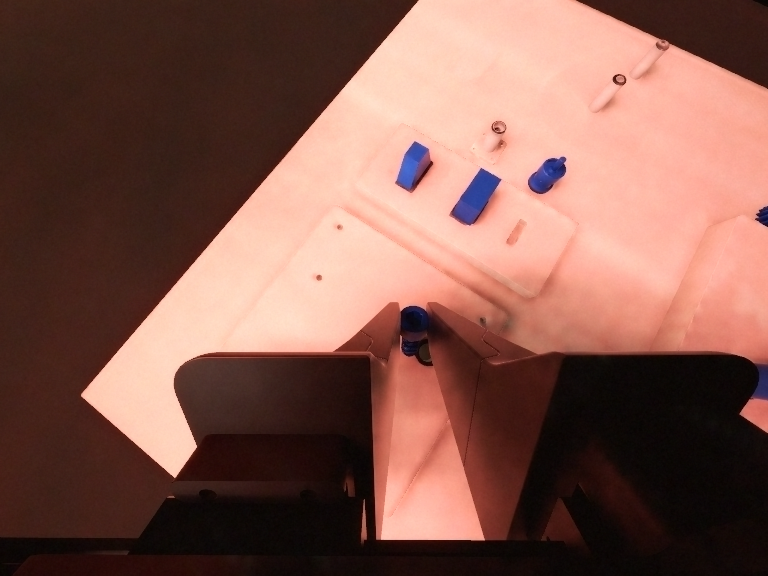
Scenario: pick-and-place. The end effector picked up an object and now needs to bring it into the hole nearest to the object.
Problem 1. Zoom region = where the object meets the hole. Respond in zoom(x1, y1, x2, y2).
zoom(370, 310, 480, 420)
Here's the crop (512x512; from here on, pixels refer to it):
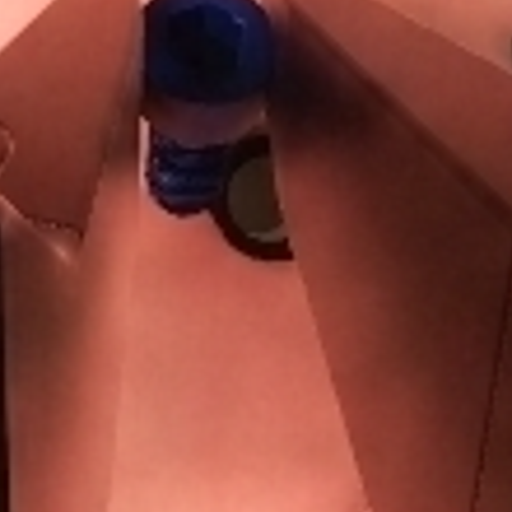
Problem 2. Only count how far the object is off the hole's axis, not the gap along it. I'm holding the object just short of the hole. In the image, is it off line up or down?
up
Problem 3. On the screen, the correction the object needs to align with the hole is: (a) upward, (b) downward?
(b) downward
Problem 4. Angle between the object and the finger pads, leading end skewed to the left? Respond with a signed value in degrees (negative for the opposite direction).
0
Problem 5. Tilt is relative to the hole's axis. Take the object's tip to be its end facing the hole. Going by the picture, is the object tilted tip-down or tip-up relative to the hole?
tip-down
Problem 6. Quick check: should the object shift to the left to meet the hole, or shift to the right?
It should shift to the right.
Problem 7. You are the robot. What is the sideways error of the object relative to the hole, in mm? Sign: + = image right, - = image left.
-9 mm
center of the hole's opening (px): [269, 198]
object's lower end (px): [183, 180]
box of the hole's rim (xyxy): [228, 155, 310, 241]
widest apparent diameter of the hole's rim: 86 px
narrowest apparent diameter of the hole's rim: 81 px
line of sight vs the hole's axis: 9°
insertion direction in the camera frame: [0.01, 0.20, 0.98]
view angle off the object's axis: 25°
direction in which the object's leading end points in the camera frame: [0.01, 0.62, 0.79]
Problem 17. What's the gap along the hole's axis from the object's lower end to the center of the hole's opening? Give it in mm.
Hard to tell from nearly end-on: roughly 0 to 10 mm. A side view would settle it.
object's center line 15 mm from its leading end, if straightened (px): [198, 184]
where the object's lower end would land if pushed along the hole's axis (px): [180, 178]
